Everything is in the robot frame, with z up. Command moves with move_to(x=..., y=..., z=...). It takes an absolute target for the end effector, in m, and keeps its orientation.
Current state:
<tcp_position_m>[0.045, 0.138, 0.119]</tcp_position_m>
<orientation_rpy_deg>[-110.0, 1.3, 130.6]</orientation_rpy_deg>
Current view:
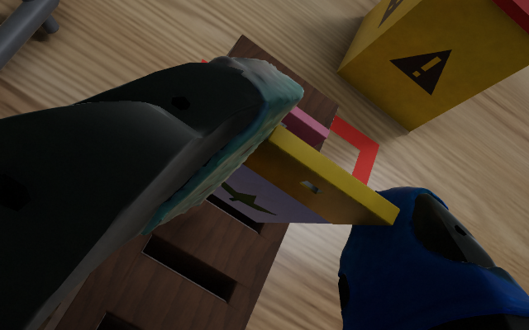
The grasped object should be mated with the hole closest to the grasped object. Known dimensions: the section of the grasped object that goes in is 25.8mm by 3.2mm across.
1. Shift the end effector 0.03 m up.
move_to(x=0.045, y=0.138, z=0.149)

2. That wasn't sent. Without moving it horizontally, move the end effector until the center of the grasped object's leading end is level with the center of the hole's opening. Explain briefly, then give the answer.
Now at [0.045, 0.138, 0.119]
Move by [0.000, 0.000, -0.002]
x: 0.045 + 0.000 = 0.045
y: 0.138 + 0.000 = 0.138
z: 0.119 - 0.002 = 0.117
Answer: move_to(x=0.045, y=0.138, z=0.117)

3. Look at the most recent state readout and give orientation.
[-110.0, 1.3, 130.6]
